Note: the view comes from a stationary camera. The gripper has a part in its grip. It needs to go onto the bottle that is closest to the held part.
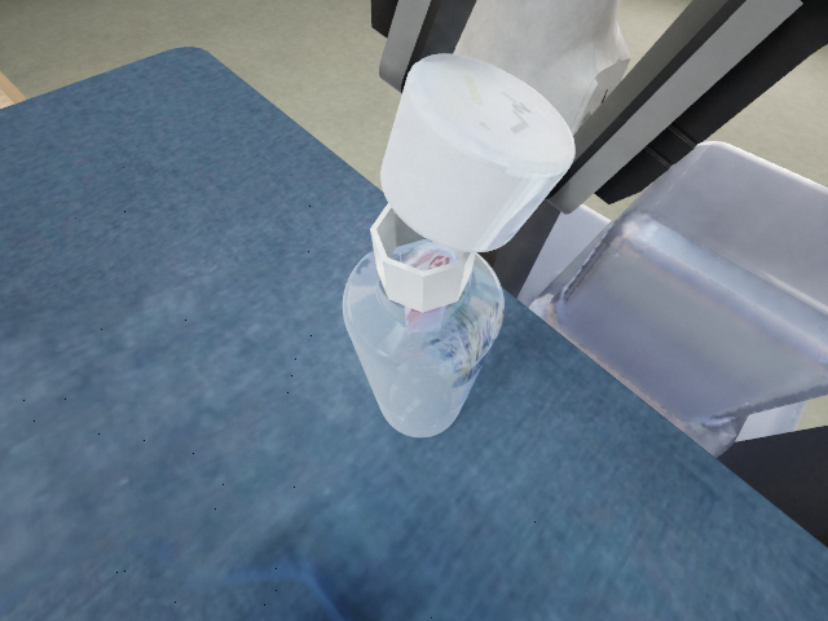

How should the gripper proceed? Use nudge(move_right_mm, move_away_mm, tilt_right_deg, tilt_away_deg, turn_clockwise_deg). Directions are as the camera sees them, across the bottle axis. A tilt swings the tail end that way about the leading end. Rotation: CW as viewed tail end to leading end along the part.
nudge(-5.4, -1.2, -18, -4, 0)
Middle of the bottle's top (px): (424,230)
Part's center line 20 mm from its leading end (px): (494,112)
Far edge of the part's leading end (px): (451,154)
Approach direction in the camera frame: [0.00, 0.49, 0.87]
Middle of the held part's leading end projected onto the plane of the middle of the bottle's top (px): (446,228)
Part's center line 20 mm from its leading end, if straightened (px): (460,109)
